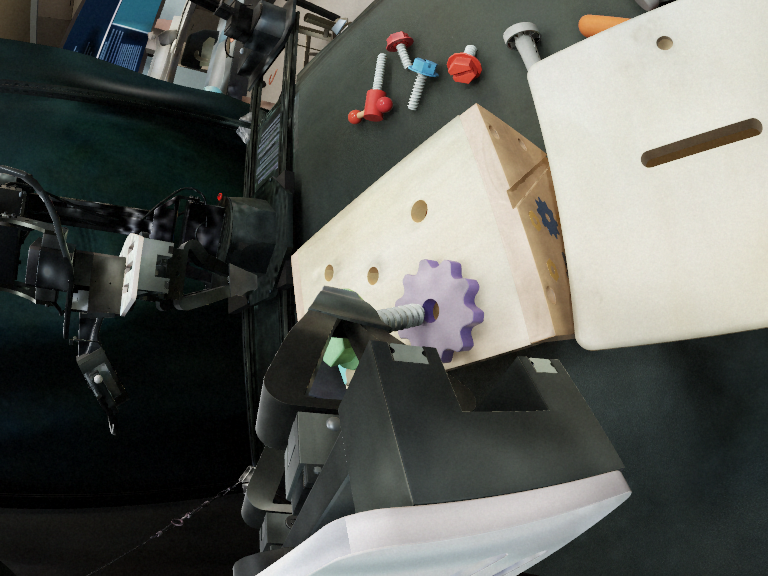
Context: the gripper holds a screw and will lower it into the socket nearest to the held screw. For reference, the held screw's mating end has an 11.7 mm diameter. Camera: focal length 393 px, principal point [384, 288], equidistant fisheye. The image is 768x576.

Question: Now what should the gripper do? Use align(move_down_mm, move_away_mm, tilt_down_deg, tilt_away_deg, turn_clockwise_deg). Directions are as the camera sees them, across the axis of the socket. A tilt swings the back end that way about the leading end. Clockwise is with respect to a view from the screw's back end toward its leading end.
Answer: align(-2.0, -7.2, -9, 3, 0)
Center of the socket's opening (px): [430, 310]
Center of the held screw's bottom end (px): [417, 314]
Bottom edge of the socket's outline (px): [429, 323]
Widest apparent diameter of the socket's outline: 24 px
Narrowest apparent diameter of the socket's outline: 18 px
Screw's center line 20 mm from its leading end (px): [389, 320]
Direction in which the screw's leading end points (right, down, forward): [0.72, -0.09, 0.69]
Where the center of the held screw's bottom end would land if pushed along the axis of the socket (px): [419, 314]
